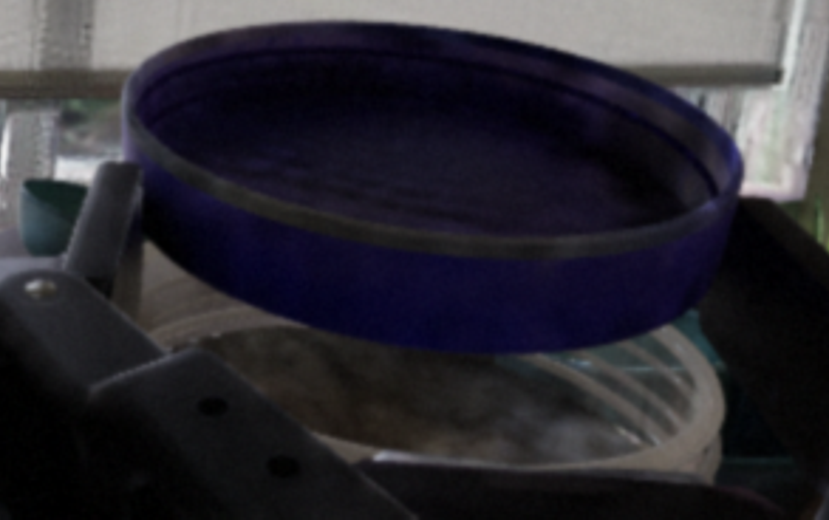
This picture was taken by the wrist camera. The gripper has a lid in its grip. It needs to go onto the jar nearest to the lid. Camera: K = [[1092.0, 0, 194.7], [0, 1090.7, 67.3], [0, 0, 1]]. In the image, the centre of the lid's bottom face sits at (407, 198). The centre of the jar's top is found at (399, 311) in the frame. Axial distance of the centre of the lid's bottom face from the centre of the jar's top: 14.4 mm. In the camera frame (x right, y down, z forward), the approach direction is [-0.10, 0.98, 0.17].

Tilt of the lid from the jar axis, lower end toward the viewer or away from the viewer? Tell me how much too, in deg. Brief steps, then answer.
If it were straight, the lid would be seen about 75° from end-on
It's seen about 66° from end-on
Its back end leans 75 - 66 = 9° toward the viewer, so its lower end points away from the viewer
=> 9 degrees away
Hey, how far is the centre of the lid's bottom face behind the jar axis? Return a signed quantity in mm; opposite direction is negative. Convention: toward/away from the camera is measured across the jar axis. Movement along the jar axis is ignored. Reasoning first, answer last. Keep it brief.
Lower end at (407, 198), jar at (399, 311)
Gap along the axis ≈ 14.4 mm
Pushed straight on, it lands at (395, 284)
Its miss has a component of 26.4 px away from the viewer
Scale that way ≈ 2.22 px/mm
Offset = 26.4 / 2.22 = 11.9 mm
=> 11.9
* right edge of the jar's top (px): (720, 369)
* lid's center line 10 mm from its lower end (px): (414, 140)
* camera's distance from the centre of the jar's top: 17.2 cm
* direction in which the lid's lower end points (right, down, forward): [-0.05, 0.95, 0.31]
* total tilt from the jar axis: 9 degrees
